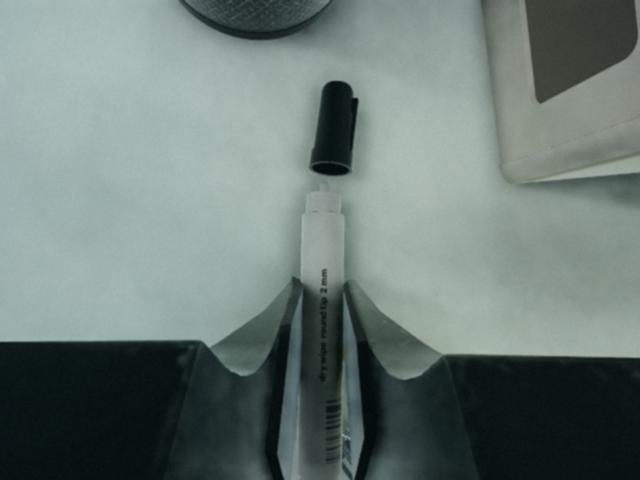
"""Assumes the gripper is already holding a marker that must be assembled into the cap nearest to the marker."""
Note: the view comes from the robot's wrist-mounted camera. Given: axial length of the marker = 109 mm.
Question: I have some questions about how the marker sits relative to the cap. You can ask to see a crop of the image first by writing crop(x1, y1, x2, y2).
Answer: crop(260, 130, 440, 310)
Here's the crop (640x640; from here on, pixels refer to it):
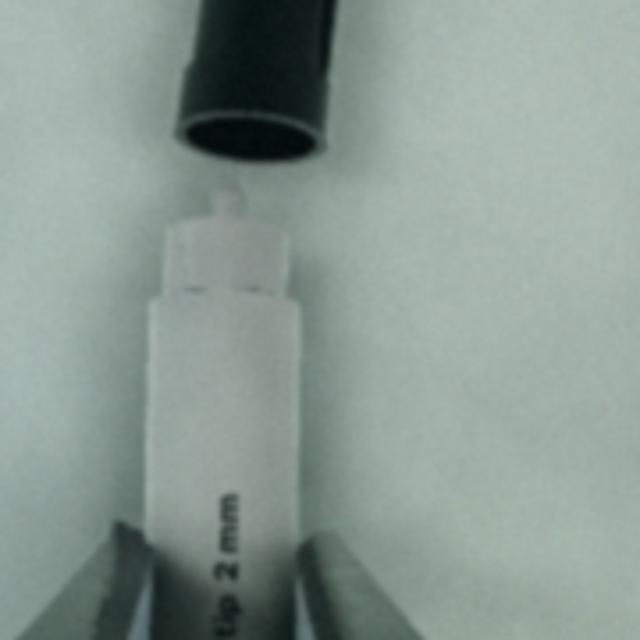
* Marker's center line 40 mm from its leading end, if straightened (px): (194, 564)
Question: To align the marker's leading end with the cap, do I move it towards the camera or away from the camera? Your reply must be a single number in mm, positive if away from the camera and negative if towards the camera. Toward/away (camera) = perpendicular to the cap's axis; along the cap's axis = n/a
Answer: -0.1
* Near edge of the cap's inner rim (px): (253, 116)
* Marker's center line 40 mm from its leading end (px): (223, 566)
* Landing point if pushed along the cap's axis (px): (234, 138)
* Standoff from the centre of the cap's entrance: 5.2 mm
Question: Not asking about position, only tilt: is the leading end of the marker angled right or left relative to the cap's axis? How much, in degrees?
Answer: Left, 4.2°
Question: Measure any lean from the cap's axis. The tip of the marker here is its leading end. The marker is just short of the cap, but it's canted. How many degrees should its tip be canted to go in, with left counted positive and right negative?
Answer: -4.2°
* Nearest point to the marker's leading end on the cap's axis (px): (246, 186)
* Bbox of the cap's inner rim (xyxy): [185, 116, 316, 160]
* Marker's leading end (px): (229, 185)
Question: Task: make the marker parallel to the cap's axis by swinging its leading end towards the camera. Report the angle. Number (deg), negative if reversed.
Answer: +0.5
